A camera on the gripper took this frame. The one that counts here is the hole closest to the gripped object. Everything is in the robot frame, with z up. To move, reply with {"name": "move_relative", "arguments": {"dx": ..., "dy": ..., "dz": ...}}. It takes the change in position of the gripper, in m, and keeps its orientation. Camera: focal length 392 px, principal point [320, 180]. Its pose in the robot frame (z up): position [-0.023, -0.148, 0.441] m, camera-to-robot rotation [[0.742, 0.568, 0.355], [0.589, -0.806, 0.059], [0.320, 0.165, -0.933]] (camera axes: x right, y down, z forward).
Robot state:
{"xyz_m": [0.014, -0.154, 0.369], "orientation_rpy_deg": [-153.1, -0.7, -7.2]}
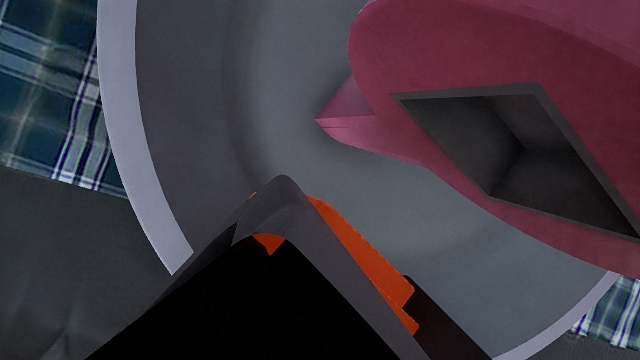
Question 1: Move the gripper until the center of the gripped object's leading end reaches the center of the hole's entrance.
{"name": "move_relative", "arguments": {"dx": 0.008, "dy": 0.027, "dz": 0.016}}
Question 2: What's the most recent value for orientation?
[-153.1, -0.7, -7.2]
